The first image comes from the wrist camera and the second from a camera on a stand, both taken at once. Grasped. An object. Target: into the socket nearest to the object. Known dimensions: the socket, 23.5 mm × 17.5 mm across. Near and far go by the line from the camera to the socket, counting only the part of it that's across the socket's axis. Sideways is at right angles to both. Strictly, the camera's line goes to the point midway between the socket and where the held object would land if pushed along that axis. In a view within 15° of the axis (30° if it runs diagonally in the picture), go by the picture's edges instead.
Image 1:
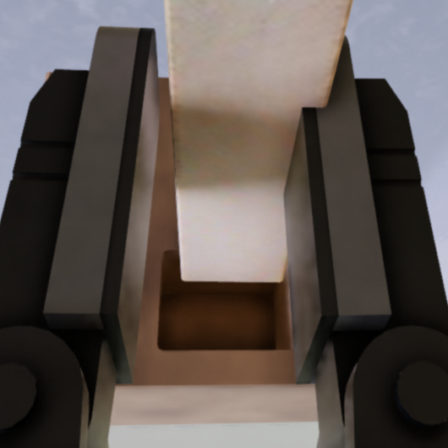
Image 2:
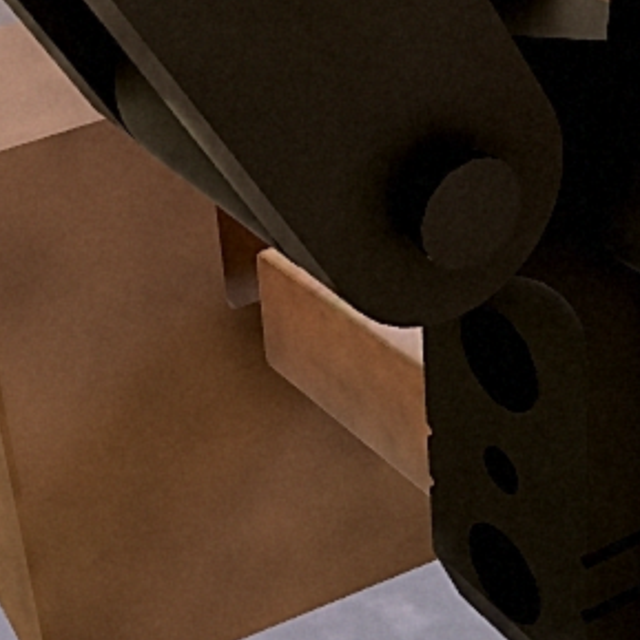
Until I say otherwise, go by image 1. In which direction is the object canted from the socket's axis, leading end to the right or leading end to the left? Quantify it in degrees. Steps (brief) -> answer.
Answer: Leading end at (232, 250)
50 mm back along its center line: (248, 93)
If it were straight, that would be at (270, 87)
The difference has a component of 20.0 px to the left
At about 7.86 px/mm, that's 20.0 / 7.86 = 2.5 mm
Its back end leans asin(2.5 / 50) = 3° that way, so its leading end points to the right
Final answer: 3° right

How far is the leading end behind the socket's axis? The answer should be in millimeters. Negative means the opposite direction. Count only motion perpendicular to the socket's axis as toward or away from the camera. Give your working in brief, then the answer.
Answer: Image 1: leading end at (232, 250), socket at (227, 298)
Image 2: leading end at (341, 277), socket at (332, 191)
Let g be the gap along the axis, d the offset away from image 1's camera, and s the offset to the right in image 1
s ≈ -1.0 mm
In image 1 it looks 8.1 mm out along the axis: 0.35 g + 0.93 d + 0.01 s = 8.1
In image 2 it looks 5.4 mm out along the axis: 0.64 g + 0.44 d - 0.62 s = 5.4
Solving: g = 2.0 mm, d = 8.0 mm
Final answer: 8.0

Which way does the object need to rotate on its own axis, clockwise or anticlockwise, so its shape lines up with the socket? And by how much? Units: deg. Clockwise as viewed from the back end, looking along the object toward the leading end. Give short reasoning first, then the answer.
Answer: Across its leading end, its midline runs from (182, 249) to (282, 251)
Matched to the socket, that would run from (182, 250) to (282, 249)
So it's rolled about 2° clockwise
Final answer: 2° anticlockwise

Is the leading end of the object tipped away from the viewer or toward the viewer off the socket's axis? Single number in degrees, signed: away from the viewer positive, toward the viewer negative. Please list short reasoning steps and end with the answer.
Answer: If it were straight, the object would be seen about 24° from end-on
It's seen about 22° from end-on
Its back end leans 24 - 22 = 2° toward the viewer, so its leading end points away from the viewer
Final answer: 2

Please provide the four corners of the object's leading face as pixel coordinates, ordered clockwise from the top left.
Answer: (184, 218), (281, 220), (283, 283), (180, 282)

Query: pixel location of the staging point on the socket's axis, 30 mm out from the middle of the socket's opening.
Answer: (246, 222)

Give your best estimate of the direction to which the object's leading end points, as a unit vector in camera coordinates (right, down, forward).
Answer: [-0.08, 0.62, 0.78]

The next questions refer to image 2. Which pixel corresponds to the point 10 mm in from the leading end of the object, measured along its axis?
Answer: (408, 324)

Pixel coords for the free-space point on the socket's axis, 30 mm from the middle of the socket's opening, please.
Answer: (544, 348)

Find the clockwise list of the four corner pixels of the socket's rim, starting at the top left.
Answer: (208, 144), (438, 70), (446, 235), (228, 311)

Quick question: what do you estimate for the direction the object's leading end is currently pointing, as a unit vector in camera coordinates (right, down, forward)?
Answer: [-0.38, -0.31, 0.87]

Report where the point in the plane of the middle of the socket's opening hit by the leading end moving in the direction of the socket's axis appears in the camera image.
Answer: (330, 268)

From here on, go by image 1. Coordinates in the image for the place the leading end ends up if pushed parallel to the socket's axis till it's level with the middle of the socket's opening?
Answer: (231, 254)
